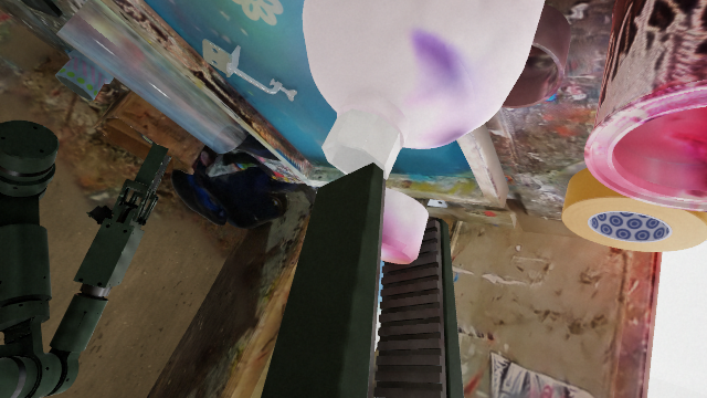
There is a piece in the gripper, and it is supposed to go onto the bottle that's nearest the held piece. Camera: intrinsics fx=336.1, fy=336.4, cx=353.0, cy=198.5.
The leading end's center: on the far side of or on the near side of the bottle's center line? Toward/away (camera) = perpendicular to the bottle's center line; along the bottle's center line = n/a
far side
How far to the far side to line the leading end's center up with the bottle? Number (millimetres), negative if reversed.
-10.0
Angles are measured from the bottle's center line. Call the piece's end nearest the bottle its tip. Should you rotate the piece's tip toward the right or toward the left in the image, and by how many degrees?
Toward the right, 5°
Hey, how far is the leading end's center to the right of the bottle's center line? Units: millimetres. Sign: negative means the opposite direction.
15.8
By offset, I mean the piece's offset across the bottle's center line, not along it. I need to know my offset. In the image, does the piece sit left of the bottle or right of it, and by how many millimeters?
Right of it, 15.8 mm
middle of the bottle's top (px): (354,163)
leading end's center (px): (389,205)
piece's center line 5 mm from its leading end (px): (384,219)
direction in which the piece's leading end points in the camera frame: [0.32, -0.88, 0.34]
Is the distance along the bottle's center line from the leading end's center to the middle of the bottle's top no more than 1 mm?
no
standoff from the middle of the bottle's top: 4.2 mm
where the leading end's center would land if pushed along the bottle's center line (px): (393,194)
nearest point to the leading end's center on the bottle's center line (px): (348,174)
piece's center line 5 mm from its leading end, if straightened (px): (383,218)
